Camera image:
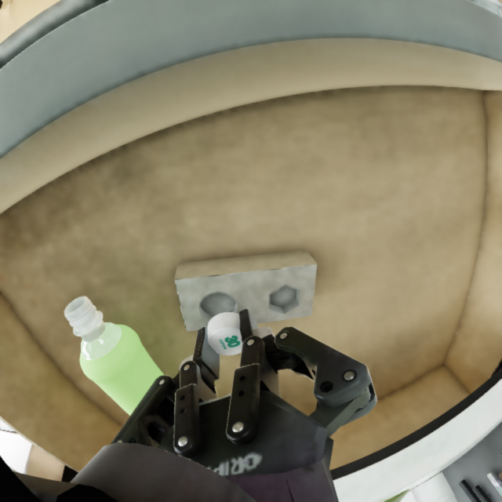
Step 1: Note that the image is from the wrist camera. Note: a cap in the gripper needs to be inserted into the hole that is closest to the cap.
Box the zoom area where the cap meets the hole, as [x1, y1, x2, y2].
[180, 250, 280, 350]
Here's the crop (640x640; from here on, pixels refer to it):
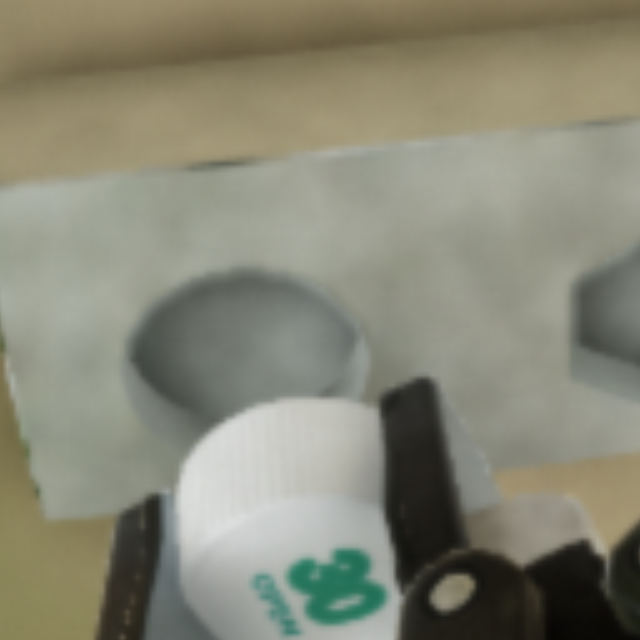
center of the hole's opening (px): (245, 371)
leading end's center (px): (307, 494)
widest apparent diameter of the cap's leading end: 257 px
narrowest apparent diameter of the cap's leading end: 184 px
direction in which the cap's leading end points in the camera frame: [-0.15, -0.45, 0.88]
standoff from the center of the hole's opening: 22.3 mm
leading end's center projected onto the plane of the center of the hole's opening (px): (292, 377)
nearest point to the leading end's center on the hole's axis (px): (254, 488)
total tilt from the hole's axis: 2.1 degrees
